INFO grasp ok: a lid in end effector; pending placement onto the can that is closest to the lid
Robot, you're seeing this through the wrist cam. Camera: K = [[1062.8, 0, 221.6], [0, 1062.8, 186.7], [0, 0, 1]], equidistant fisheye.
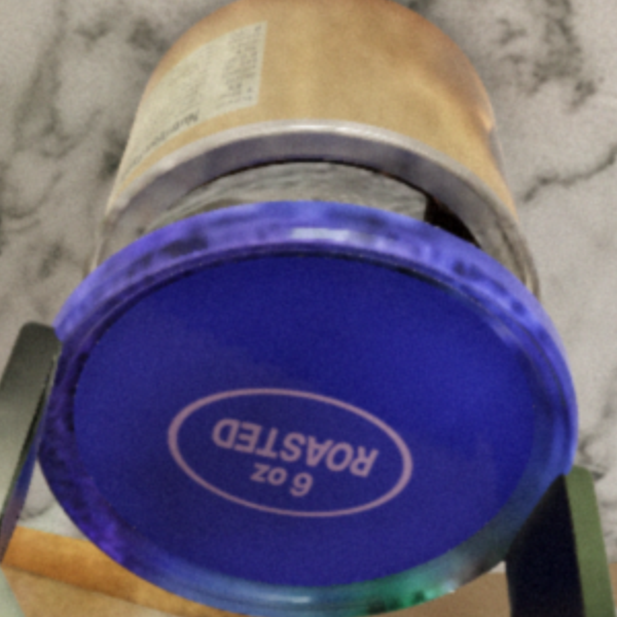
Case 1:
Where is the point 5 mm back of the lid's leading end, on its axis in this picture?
(302, 451)

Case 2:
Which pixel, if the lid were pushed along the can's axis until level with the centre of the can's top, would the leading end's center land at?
(308, 310)

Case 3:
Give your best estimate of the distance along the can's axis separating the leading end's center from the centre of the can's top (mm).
30

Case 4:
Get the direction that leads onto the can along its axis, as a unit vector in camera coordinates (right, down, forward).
[0.09, -0.55, 0.83]

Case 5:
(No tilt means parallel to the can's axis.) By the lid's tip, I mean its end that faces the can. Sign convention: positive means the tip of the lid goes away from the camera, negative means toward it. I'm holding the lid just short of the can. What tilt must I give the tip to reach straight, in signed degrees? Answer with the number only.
-3

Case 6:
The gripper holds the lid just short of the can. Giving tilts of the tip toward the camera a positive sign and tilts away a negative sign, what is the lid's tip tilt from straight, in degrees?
-3°

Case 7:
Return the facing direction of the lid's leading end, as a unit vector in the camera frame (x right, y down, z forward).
[0.10, -0.51, 0.85]

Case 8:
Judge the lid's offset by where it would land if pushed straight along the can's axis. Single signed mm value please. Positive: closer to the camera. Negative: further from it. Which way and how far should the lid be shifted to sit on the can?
-4

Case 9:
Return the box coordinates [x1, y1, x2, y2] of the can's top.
[80, 128, 538, 480]

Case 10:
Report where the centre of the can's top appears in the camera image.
(309, 328)

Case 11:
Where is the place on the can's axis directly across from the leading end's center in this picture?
(304, 447)

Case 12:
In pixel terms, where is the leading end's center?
(303, 429)

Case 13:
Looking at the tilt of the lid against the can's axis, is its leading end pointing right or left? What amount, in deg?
0°

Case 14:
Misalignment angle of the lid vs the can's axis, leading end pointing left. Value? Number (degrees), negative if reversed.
0
